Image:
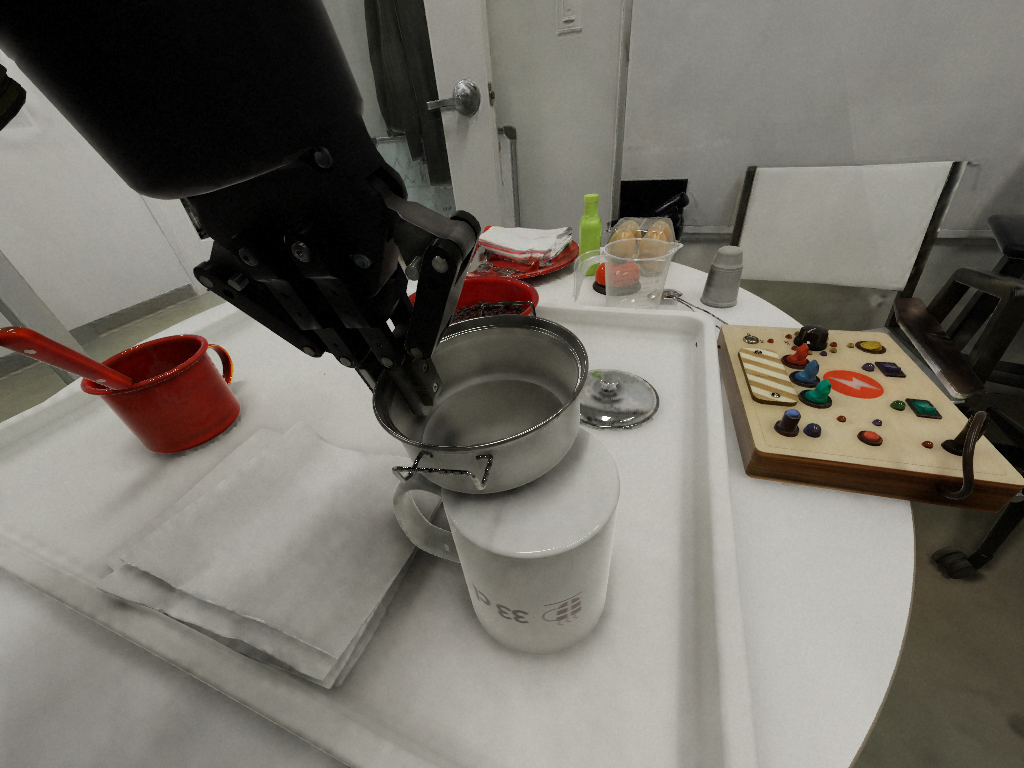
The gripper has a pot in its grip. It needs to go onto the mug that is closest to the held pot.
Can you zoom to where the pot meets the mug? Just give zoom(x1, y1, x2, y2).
zoom(300, 320, 700, 720)
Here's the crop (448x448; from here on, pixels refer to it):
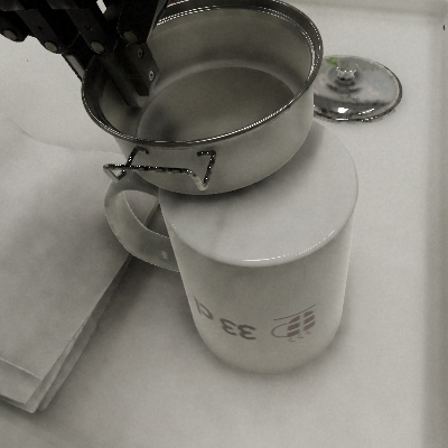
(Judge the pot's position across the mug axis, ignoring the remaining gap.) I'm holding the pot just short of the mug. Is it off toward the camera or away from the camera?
It's off away from the camera.
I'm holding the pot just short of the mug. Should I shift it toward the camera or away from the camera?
I should shift it toward the camera.
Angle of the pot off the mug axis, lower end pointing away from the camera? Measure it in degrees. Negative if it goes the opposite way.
2
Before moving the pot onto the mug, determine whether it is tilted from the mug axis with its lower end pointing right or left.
Right
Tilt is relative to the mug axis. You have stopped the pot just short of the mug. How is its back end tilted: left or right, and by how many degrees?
Left, 5°
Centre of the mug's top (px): (256, 170)
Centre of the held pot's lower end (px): (217, 119)
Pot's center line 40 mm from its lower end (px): (199, 50)
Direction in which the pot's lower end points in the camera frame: [0.16, 0.77, 0.61]
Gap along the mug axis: 0.0036 m
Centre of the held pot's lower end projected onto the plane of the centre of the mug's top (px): (218, 124)
